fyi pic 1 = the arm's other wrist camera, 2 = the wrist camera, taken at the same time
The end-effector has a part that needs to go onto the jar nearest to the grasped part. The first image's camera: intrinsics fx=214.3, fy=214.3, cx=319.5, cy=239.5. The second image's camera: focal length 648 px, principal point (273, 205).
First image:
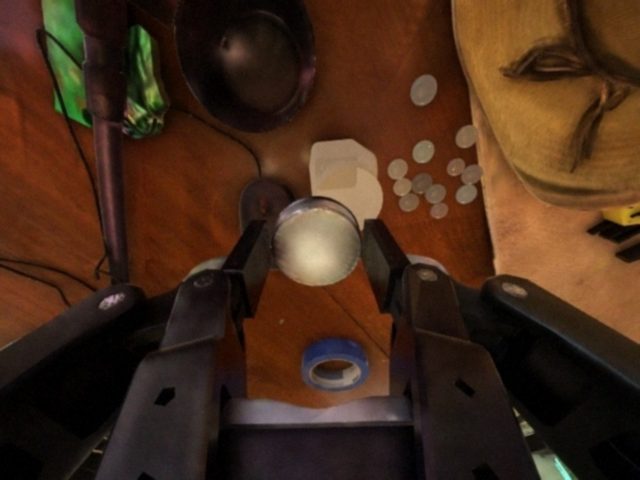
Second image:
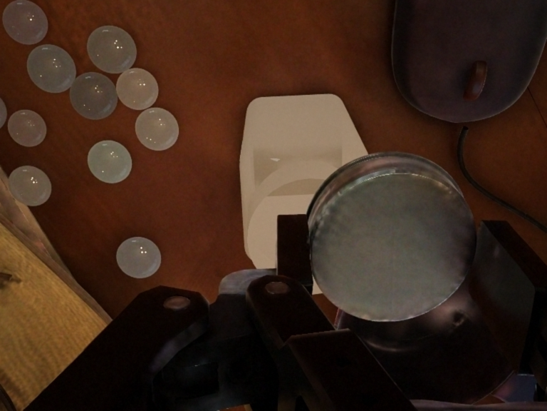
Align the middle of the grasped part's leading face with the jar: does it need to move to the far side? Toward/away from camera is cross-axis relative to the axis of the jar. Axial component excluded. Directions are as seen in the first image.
No
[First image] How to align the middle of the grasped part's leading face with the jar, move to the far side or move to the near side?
Near side
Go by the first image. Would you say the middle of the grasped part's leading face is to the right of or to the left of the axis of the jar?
Left
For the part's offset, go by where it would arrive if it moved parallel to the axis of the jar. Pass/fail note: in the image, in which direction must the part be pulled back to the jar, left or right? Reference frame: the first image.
Right
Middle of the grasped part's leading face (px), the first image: (316, 238)
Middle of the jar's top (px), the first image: (348, 203)
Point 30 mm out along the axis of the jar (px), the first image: (357, 226)
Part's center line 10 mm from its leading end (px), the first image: (316, 248)
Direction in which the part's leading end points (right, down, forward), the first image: [-0.01, -0.48, 0.88]
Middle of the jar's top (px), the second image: (310, 238)
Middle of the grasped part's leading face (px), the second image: (385, 230)
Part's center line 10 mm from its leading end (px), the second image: (391, 247)
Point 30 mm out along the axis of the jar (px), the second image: (318, 290)
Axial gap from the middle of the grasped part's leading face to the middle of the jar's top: 0.0186 m
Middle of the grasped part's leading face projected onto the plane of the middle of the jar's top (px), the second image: (373, 203)
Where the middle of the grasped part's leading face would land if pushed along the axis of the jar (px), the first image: (316, 222)
